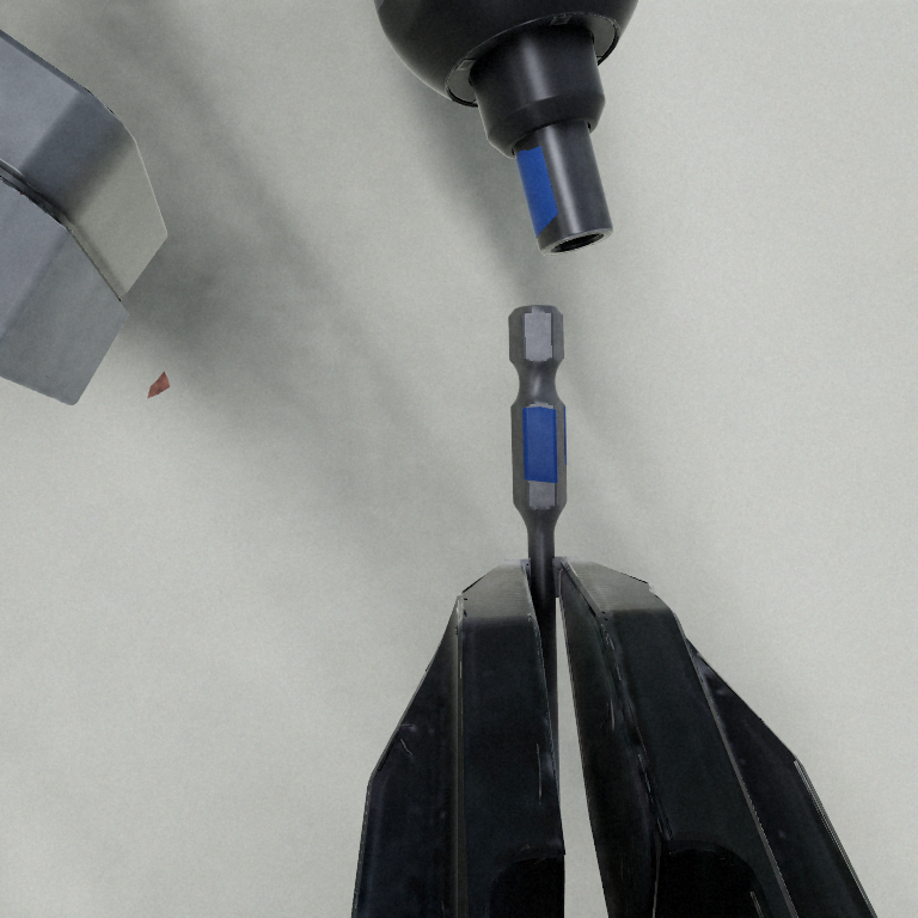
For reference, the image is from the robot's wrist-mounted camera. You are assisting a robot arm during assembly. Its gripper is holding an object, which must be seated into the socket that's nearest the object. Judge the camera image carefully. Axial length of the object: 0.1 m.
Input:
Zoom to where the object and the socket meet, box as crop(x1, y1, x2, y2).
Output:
crop(340, 150, 710, 520)
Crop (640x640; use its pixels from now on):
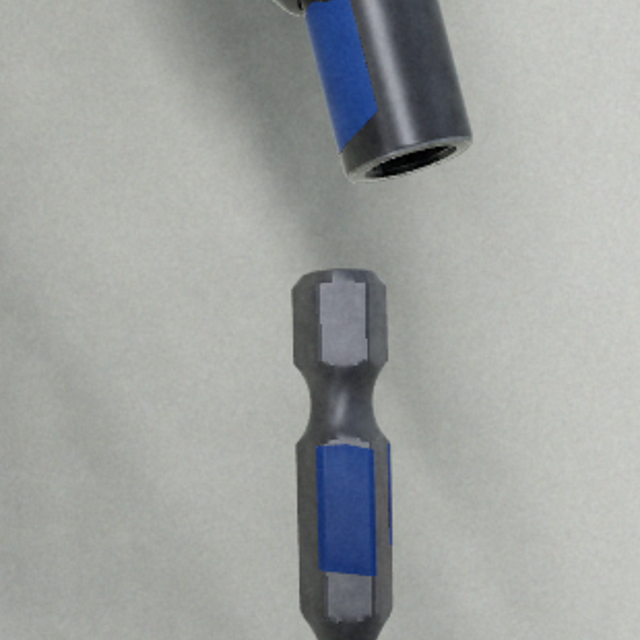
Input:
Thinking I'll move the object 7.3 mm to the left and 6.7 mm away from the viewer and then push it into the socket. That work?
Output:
Not yet. That move goes the wrong way. Tilt the object's rear end 13° to the right, pivoting on its leading end. Move the object 7.3 mm to the right and 6.7 mm away from the viewer. Then guide it straight in.
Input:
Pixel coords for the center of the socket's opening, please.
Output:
(410, 162)
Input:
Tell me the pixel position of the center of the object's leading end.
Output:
(338, 272)
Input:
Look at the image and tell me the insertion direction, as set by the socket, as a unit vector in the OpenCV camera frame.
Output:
[-0.25, -0.97, -0.04]
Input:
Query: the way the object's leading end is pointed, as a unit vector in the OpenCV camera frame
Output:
[-0.03, -1.00, -0.08]
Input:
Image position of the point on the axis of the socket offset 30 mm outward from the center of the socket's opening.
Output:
(503, 531)
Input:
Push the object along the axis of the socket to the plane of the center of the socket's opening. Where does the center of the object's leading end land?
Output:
(313, 174)
